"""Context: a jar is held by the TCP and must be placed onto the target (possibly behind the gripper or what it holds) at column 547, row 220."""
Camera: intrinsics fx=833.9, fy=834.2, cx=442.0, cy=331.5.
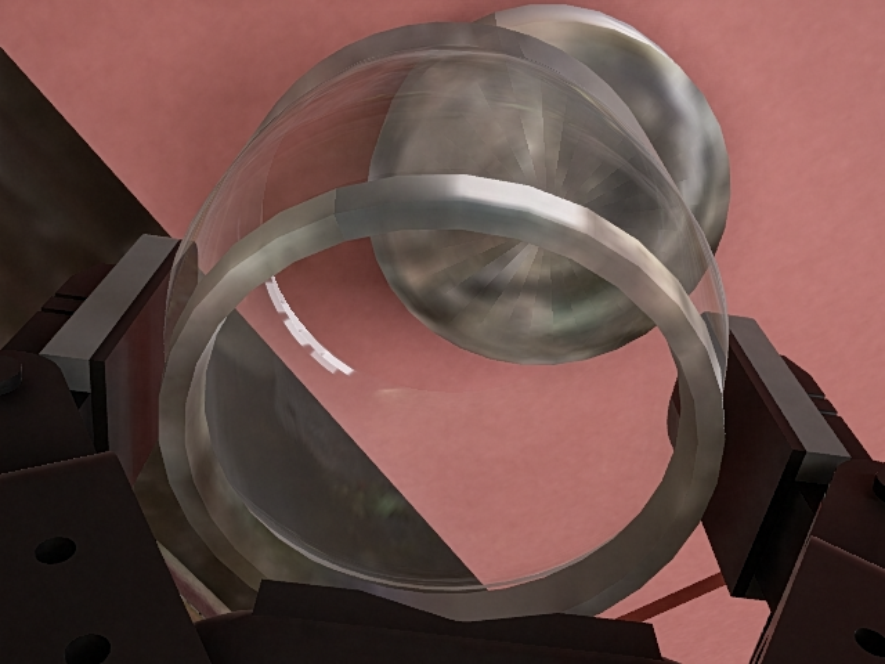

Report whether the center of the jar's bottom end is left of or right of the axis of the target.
Left
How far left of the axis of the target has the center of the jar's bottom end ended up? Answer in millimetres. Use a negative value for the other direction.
18.0
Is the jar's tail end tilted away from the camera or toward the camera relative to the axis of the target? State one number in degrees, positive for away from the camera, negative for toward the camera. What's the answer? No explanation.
1
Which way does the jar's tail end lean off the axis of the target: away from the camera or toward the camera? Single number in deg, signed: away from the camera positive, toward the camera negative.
1
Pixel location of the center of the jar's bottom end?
[450, 238]
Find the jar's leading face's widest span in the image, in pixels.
397 px
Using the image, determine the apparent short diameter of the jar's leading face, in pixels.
365 px
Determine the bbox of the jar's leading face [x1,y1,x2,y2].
[253, 33, 649, 398]
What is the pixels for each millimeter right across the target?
5.4
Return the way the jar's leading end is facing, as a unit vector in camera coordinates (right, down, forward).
[0.03, -0.51, 0.86]
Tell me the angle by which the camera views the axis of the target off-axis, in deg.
22 degrees
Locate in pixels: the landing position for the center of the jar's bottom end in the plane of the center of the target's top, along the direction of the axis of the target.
[451, 223]
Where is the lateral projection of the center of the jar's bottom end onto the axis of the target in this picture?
[550, 235]
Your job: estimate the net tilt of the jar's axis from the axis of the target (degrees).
1 degree
